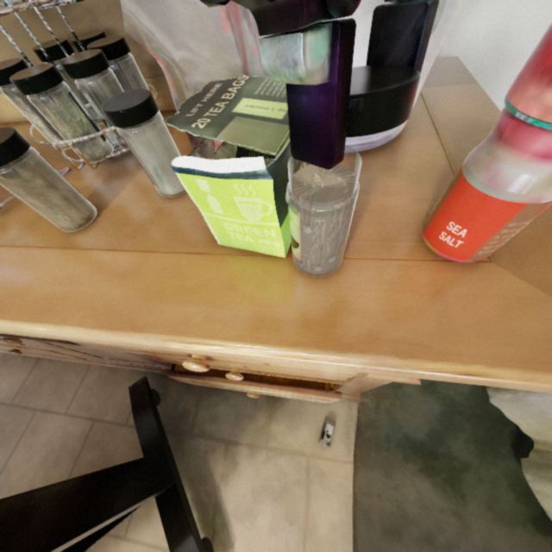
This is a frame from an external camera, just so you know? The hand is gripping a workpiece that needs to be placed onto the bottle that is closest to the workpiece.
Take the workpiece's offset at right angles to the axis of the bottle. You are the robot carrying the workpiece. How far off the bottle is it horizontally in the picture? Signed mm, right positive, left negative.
+11 mm
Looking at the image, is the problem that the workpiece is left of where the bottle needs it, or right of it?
It's right of it.
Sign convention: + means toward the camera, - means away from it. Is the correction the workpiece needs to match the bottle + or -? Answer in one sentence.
The correction is -.
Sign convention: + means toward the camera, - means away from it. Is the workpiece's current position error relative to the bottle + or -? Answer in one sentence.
The error is +.
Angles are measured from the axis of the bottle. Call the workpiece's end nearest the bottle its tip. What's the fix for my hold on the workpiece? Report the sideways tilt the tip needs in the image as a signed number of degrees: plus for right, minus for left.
-3°
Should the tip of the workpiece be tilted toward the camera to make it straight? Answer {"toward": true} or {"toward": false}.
{"toward": false}
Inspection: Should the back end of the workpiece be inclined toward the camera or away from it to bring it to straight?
The back end should be inclined 8° toward the camera.
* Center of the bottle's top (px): (322, 180)
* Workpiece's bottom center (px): (351, 116)
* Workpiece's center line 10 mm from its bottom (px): (354, 86)
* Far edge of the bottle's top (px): (325, 161)
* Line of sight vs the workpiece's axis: 74 degrees
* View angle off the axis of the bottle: 54 degrees
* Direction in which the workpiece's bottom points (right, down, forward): [0.13, 0.63, 0.76]
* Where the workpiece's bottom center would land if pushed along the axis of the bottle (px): (340, 189)
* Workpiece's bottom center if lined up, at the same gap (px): (327, 109)
